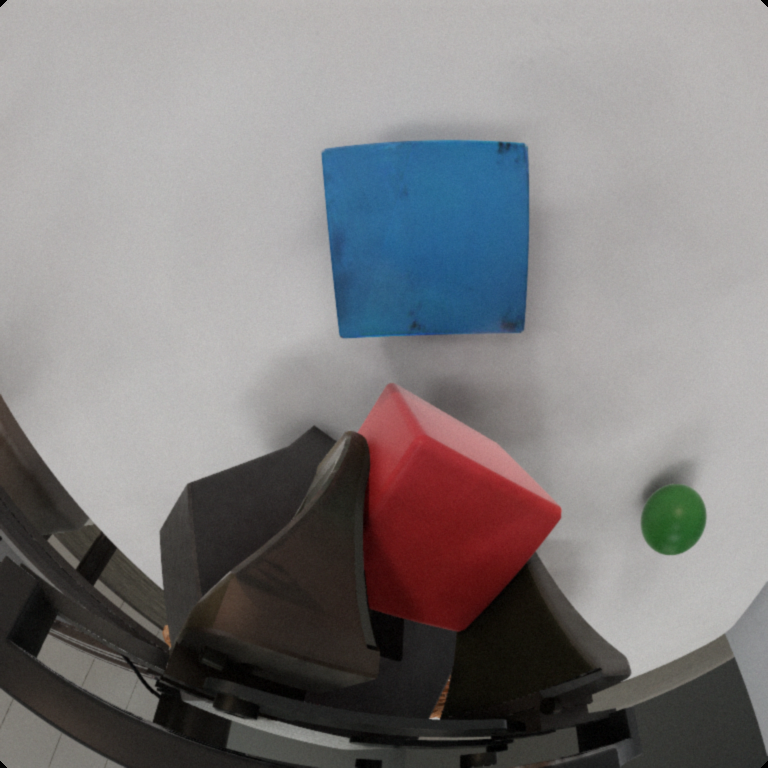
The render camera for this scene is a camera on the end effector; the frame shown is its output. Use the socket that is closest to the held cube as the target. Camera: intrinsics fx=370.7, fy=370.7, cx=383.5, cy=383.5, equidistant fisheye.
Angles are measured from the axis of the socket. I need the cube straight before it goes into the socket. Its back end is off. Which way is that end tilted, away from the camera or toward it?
Away from the camera.
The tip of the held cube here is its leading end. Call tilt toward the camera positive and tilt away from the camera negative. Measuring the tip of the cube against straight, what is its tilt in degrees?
+8°
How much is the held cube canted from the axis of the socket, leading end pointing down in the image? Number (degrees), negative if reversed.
+17
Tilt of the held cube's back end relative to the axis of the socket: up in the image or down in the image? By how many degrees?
17° up
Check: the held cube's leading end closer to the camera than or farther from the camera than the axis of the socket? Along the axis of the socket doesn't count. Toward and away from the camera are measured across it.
Closer
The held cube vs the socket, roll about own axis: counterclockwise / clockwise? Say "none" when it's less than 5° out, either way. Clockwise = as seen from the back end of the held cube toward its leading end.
none
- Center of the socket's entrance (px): (352,579)
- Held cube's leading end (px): (383,563)
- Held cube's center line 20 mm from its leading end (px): (417,519)
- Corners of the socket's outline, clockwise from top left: (307,496), (406,553), (402,662), (272,613)
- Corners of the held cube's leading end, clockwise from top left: (318,495), (427,542), (461,635), (312,592)
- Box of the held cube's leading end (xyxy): [312, 495, 461, 635]
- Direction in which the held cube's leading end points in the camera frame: [-0.53, 0.84, 0.15]
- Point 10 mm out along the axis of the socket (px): (369,570)
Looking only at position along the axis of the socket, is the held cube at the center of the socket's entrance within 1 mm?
No
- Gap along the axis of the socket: 19.3 mm
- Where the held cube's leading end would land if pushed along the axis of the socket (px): (348,583)
